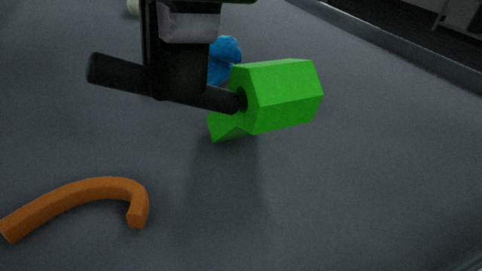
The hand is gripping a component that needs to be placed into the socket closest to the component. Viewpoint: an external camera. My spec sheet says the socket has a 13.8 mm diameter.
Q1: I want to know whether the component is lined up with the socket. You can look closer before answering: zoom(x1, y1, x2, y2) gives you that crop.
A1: zoom(170, 50, 270, 150)
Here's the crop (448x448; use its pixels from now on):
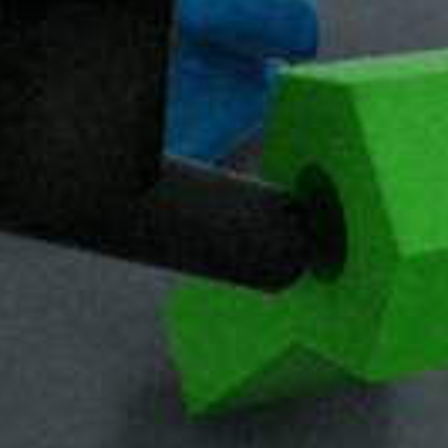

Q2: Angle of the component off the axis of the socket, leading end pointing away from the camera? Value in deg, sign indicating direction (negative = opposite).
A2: 15

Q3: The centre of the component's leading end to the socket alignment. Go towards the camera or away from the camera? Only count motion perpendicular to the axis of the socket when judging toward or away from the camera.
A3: Towards

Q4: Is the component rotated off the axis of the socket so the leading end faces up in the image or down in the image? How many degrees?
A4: Down, 20 deg
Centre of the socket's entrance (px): [318, 223]
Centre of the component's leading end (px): [290, 244]
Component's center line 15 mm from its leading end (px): [180, 216]
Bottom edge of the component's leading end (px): [285, 295]
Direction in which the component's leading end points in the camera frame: [0.77, 0.13, 0.62]
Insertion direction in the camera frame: [0.90, -0.21, 0.40]
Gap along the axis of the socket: 3.3 mm
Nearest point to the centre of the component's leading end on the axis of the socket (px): [292, 228]
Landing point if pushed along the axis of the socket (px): [316, 240]
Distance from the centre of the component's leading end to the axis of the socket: 2.2 mm
